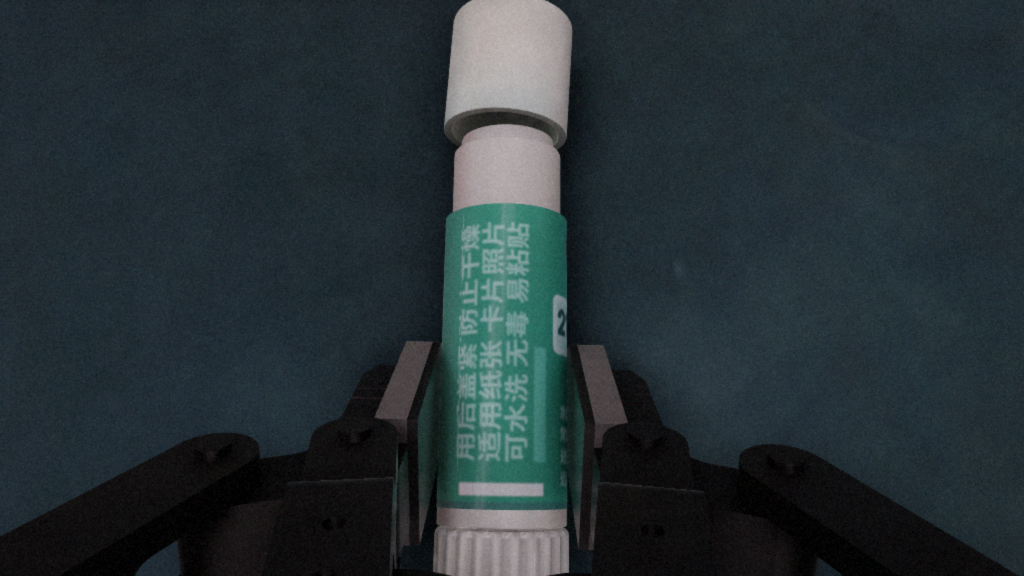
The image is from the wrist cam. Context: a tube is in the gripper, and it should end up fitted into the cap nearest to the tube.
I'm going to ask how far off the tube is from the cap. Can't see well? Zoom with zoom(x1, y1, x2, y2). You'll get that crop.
zoom(250, 0, 790, 540)
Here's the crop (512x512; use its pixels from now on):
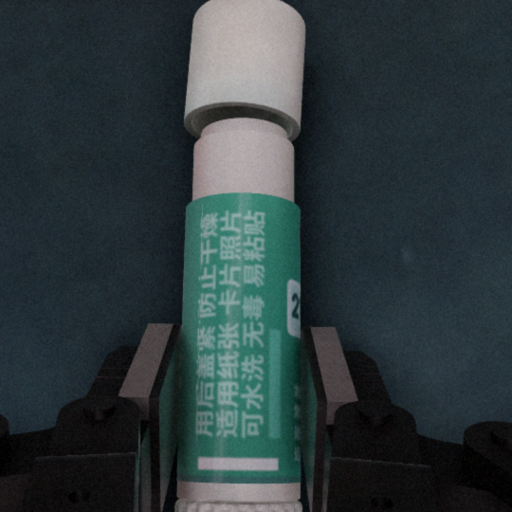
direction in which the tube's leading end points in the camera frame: [0.01, -0.97, 0.22]
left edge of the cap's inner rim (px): [191, 124]
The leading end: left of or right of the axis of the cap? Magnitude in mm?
right, 0.6 mm
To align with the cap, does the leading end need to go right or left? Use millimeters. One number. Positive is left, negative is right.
0.6
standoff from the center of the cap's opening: 1.6 mm
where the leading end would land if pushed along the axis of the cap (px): [244, 128]
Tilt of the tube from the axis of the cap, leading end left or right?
left
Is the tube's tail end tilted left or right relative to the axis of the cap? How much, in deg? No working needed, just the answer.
right, 3°
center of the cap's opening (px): [241, 128]
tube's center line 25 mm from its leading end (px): [242, 248]
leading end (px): [244, 135]
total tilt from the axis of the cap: 3°
